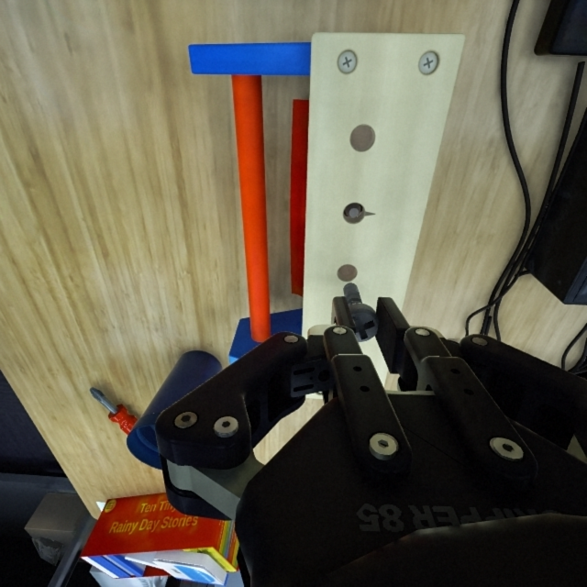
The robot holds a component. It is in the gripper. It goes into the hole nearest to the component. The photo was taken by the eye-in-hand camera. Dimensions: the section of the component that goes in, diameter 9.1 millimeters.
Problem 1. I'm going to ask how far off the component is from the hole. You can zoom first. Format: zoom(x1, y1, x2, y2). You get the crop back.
zoom(310, 250, 410, 350)
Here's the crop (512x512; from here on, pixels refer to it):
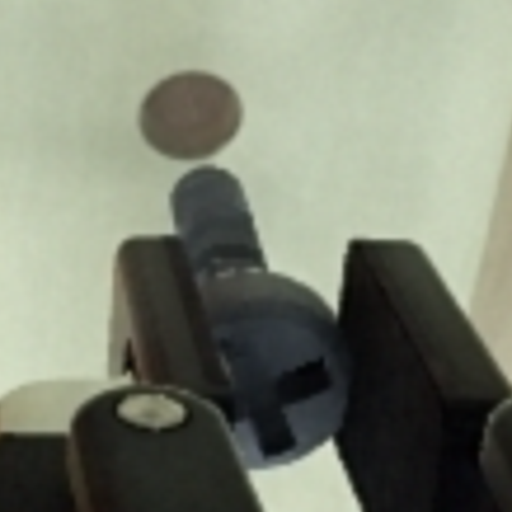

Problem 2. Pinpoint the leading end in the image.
(203, 185)

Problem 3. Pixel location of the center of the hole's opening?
(190, 116)

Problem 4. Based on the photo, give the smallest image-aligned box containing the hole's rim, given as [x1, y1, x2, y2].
[142, 74, 239, 158]

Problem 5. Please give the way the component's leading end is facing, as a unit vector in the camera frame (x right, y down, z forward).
[0.05, -0.43, 0.90]

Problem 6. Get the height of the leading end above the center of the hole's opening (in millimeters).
9 mm

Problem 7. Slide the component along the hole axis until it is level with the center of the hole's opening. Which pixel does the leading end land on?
(197, 146)

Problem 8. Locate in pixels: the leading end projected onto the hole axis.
(197, 154)

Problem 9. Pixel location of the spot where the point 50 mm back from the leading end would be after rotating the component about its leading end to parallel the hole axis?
(248, 451)

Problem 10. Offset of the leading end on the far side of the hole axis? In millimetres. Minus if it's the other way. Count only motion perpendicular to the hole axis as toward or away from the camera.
+4

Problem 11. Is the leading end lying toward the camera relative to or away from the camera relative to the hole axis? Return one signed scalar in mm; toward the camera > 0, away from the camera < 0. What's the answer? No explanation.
-4

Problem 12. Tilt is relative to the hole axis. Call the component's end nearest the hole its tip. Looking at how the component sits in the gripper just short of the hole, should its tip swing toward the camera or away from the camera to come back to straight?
Its tip should swing 7° toward the camera.

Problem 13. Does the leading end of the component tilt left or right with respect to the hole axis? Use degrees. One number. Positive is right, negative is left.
-2

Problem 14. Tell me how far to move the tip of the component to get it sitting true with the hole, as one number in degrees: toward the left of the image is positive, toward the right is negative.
-2°

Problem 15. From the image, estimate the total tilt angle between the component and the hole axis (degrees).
8°
